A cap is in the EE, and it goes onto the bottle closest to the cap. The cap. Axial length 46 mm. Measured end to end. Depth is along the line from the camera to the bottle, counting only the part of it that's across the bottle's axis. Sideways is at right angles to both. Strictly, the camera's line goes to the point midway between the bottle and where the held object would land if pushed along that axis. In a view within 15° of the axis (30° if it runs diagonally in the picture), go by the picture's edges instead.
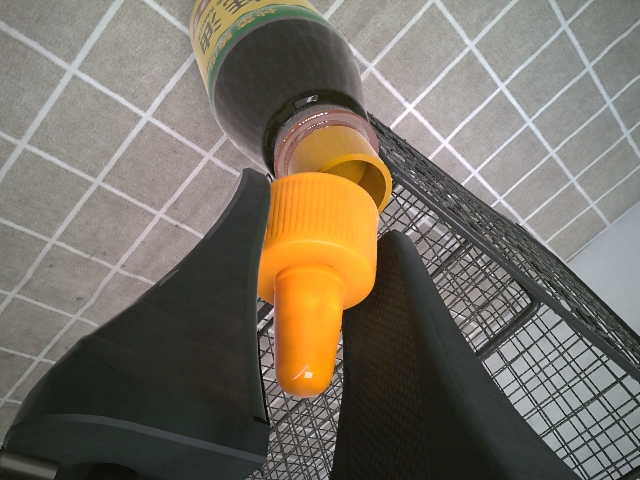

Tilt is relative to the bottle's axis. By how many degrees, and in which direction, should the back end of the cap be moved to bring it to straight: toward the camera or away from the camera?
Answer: 3°, toward the camera

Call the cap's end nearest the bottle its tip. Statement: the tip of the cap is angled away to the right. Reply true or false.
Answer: true

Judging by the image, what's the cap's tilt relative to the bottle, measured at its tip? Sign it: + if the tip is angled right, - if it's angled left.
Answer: 21°

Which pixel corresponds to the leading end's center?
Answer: (315, 217)

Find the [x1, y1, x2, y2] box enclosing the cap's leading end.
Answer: [252, 170, 378, 256]

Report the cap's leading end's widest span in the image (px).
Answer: 126 px

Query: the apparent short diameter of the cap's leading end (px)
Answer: 85 px

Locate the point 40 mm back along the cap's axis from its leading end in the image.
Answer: (305, 364)

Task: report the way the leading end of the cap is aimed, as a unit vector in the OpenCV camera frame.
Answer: [0.04, -0.77, 0.64]

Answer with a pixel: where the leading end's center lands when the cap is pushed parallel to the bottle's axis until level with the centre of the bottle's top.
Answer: (309, 204)

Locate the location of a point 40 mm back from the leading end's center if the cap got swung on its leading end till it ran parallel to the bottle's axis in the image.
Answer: (372, 336)

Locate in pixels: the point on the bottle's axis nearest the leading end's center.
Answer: (355, 208)

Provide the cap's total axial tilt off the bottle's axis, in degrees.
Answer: 22°
